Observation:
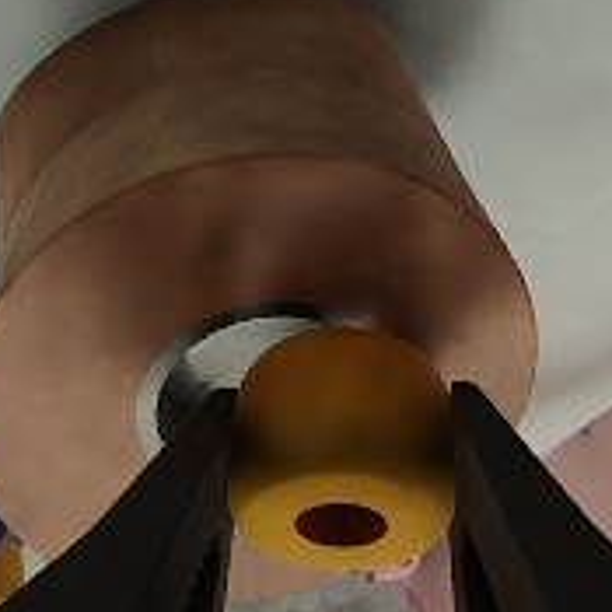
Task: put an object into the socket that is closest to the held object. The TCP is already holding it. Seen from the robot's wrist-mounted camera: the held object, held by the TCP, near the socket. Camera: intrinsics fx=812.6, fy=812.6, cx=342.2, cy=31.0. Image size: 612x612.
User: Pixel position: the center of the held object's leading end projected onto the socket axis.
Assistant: (269, 425)
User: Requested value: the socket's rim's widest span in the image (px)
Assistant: 222 px
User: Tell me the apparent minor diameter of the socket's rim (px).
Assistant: 164 px
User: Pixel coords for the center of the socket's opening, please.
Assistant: (267, 405)
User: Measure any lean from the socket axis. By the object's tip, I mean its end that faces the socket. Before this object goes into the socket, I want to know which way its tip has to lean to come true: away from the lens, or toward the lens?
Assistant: Away from the lens
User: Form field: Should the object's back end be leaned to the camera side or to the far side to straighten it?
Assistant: The back end should be leaned 12° to the camera side.
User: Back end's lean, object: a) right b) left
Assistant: b
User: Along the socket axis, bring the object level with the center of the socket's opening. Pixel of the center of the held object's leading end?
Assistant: (339, 360)
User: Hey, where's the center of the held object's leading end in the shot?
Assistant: (344, 379)
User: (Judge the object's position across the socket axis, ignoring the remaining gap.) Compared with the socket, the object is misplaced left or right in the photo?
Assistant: Right
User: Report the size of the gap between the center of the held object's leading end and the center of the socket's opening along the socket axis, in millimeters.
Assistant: 3.4 mm
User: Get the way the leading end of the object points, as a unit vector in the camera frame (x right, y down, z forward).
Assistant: [0.02, -0.57, 0.82]
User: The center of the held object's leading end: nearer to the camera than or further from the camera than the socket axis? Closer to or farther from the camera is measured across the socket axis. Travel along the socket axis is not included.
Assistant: Nearer
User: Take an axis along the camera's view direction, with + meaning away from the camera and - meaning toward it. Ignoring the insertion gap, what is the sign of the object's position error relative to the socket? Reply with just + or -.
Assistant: -
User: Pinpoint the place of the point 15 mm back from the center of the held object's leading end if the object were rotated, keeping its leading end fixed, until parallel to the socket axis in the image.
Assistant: (367, 475)
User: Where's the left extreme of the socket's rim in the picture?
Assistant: (157, 431)
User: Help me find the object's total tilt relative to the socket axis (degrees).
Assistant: 17°
